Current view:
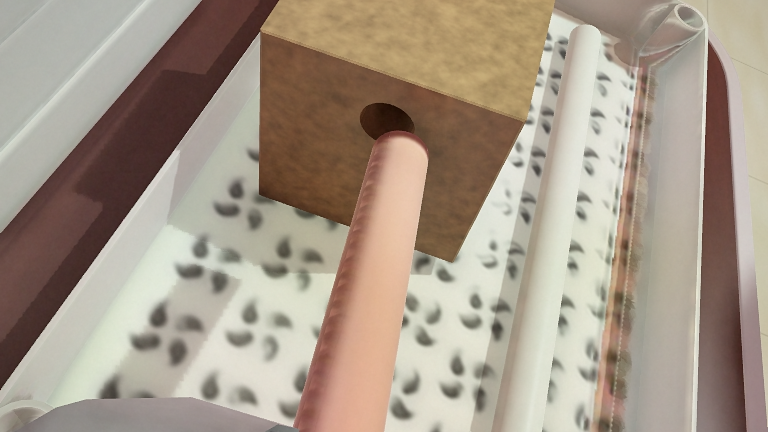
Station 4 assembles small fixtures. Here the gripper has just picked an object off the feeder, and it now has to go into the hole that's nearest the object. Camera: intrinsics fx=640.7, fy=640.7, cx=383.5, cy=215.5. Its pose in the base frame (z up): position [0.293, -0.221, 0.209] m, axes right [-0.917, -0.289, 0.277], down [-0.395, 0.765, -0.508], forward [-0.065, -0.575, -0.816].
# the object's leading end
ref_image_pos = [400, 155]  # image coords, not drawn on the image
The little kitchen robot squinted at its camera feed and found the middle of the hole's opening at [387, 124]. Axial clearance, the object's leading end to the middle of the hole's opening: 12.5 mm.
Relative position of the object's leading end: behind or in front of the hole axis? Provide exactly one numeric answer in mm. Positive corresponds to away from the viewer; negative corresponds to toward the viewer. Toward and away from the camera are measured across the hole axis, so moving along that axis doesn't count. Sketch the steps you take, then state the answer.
Leading end at [400, 155], hole at [387, 124]
Gap along the axis ≈ 12.5 mm
Pushed straight in, it lands at [412, 123]
Its miss has a component of 11.1 px toward the viewer
Scale that way ≈ 2.45 px/mm
Offset = 11.1 / 2.45 = 4.5 mm
Answer: -4.5

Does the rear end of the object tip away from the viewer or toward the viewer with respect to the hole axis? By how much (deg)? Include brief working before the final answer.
If it were straight, the object would be seen about 49° from end-on
It's seen about 35° from end-on
Its rear end leans 49 - 35 = 14° toward the viewer, so its leading end points away from the viewer
Answer: toward, 14°

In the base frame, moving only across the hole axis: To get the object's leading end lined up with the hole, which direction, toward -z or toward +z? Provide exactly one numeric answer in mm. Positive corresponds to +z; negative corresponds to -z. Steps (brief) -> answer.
Move to the right ≈ -6.5 mm, along [-1.00, 0.00, 0.04]
Move away from the viewer ≈ 4.5 mm, along [-0.04, 0.00, -1.00]
z: -6.5 × 0.04 + 4.5 × -1.0 = -4.8 mm
Answer: -4.8

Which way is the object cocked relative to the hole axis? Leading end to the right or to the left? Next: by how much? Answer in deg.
left, 4°

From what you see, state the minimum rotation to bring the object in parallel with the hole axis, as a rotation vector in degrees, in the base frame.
[-15, 0, -4]

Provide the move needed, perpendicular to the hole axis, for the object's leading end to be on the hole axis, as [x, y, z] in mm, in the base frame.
[6.3, 0.0, -4.8]

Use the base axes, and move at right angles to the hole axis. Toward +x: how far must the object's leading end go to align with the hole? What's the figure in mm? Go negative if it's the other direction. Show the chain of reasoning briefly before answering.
Move to the right ≈ -6.5 mm, along [-1.00, 0.00, 0.04]
Move away from the viewer ≈ 4.5 mm, along [-0.04, 0.00, -1.00]
x: -6.5 × -1.0 + 4.5 × -0.04 = 6.3 mm
Answer: 6.3

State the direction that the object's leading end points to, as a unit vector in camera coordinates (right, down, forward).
[0.15, -0.64, 0.76]

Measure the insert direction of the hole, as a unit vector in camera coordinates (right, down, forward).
[0.29, -0.77, 0.58]

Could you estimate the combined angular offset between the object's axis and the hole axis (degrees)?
15°
